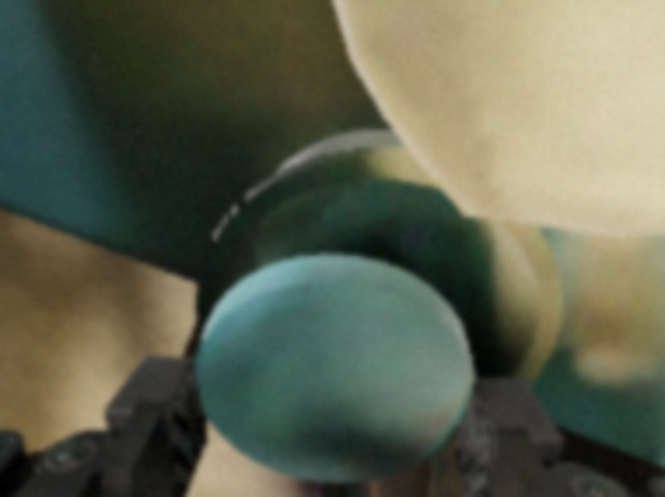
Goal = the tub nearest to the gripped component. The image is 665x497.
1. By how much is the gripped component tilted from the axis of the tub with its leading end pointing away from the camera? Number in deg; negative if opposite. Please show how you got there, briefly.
If it were straight, the gripped component would be seen about 41° from end-on
It's seen about 43° from end-on
Its back end leans 43 - 41 = 2° away from the camera, so its leading end points towards the camera
=> -2

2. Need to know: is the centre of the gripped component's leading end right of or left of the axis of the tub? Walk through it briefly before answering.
Leading end at [333, 356], tub at [372, 328]
Gap along the axis ≈ 17.3 mm
Pushed straight in, it lands at [338, 298]
Its miss has a component of 34.8 px left
Scale that way ≈ 5.09 px/mm
Offset = 34.8 / 5.09 = 6.8 mm
=> Left

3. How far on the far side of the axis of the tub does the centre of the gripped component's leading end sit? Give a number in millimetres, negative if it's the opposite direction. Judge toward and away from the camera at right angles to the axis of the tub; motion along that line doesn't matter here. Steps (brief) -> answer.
Leading end at [333, 356], tub at [372, 328]
Gap along the axis ≈ 17.3 mm
Pushed straight in, it lands at [338, 298]
Its miss has a component of 28.9 px towards the camera
Scale that way ≈ 4.06 px/mm
Offset = 28.9 / 4.06 = 7.1 mm
=> -7.1

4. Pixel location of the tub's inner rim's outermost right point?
[536, 335]

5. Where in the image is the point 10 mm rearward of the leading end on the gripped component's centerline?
[331, 400]

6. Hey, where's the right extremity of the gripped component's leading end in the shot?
[462, 361]

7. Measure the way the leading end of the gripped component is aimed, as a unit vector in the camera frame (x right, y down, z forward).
[0.07, -0.62, 0.78]

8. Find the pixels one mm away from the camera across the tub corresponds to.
3.9

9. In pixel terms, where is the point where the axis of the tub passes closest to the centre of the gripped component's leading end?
[372, 389]
